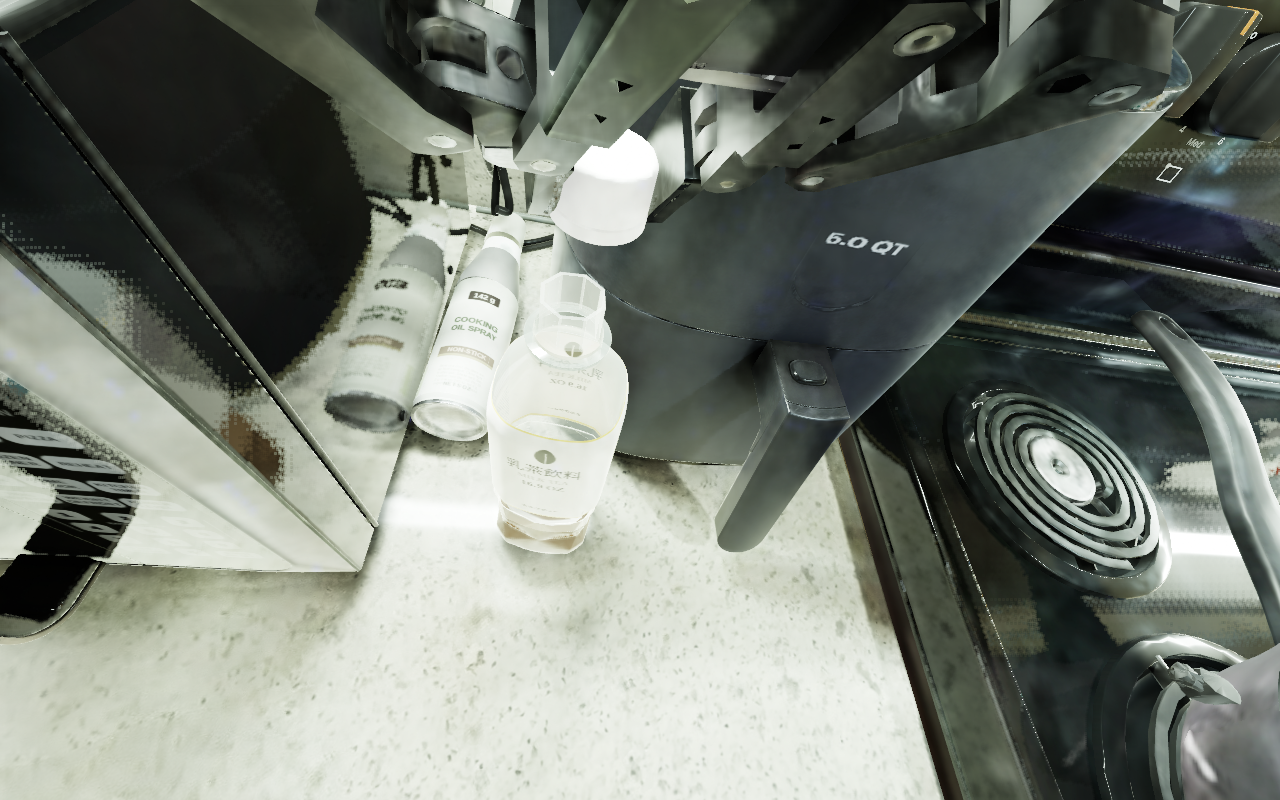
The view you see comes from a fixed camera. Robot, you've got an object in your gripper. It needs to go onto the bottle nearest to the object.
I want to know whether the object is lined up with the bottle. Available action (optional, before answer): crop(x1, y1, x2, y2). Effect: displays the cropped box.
crop(480, 90, 780, 390)
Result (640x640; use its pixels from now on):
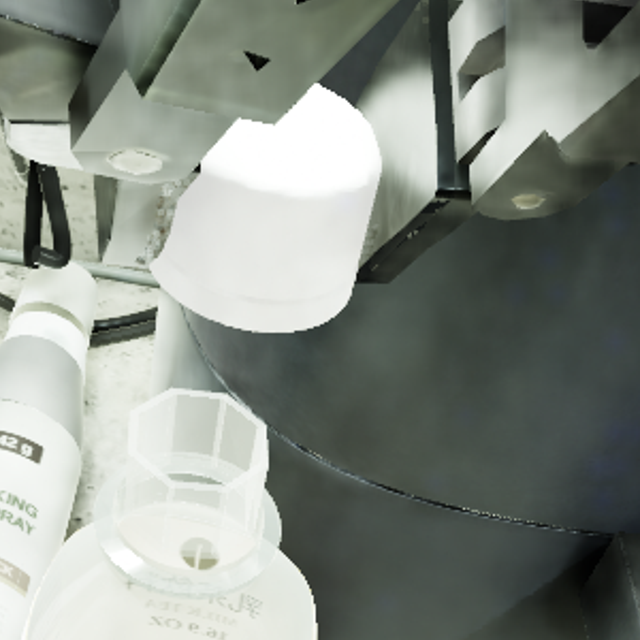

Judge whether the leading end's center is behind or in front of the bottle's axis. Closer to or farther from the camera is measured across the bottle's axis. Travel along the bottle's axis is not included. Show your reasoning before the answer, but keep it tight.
Leading end at (250, 263), bottle at (198, 438)
Gap along the axis ≈ 30.8 mm
Pushed straight on, it lands at (225, 426)
Its miss has a component of 16.2 px away from the viewer
Scale that way ≈ 4.34 px/mm
Offset = 16.2 / 4.34 = 3.7 mm
Answer: behind

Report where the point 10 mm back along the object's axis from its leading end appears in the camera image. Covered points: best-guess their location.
(262, 197)

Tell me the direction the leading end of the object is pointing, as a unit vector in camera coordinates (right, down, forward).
[-0.23, 0.54, 0.81]

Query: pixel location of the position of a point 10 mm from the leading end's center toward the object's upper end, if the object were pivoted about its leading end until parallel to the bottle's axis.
(260, 196)
